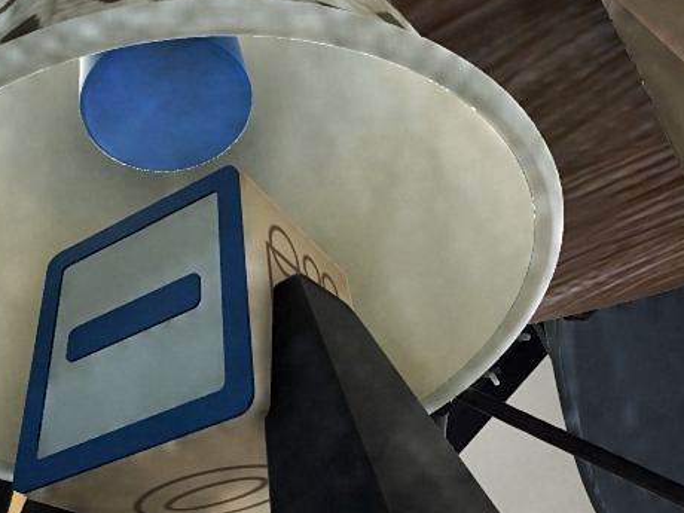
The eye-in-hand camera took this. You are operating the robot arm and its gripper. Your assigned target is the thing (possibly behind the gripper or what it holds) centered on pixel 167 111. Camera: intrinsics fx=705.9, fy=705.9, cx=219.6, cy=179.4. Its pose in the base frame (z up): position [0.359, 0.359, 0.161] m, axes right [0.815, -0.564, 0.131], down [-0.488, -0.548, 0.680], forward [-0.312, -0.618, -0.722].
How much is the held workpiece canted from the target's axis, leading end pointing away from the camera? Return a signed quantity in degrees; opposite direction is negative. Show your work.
If it were straight, the held workpiece would be seen about 50° from end-on
It's seen about 56° from end-on
Its back end leans 56 - 50 = 6° away from the camera, so its leading end points towards the camera
=> -6
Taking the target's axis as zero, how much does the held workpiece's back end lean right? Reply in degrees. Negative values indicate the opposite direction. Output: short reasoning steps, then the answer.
Leading end at [206, 266]
20 mm back along its center line: [220, 407]
If it were straight, that would be at [226, 399]
The difference has a component of 7.4 px left
At about 8.61 px/mm, that's 7.4 / 8.61 = 0.9 mm
Its back end leans asin(0.9 / 20) = 3° that way, so its leading end points right
=> -3
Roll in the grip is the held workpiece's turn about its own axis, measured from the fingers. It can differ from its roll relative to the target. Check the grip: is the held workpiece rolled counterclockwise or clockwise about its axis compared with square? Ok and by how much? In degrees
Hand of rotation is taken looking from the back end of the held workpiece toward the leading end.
clockwise, 10 degrees
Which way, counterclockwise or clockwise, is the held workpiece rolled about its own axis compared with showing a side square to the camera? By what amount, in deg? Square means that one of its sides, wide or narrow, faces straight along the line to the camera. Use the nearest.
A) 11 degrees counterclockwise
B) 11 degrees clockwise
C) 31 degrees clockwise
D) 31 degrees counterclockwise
D
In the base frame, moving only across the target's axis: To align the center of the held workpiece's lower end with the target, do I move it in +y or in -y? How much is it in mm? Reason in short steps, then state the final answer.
Move right ≈ -2.5 mm, along [0.86, -0.51, 0.00]
Move away from the camera ≈ -0.3 mm, along [-0.51, -0.86, 0.00]
y: -2.5 × -0.51 + -0.3 × -0.86 = 1.5 mm
=> +y, 1.5 mm
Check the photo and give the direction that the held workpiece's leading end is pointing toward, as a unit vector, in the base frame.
[0.08, 0.06, -0.99]
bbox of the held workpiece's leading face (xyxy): [45, 159, 350, 343]
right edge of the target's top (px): [254, 99]
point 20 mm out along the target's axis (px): [178, 192]
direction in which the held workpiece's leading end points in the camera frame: [-0.09, -0.75, 0.66]
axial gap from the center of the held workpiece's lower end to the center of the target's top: 34.6 mm
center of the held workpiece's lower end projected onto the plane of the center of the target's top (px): [182, 110]
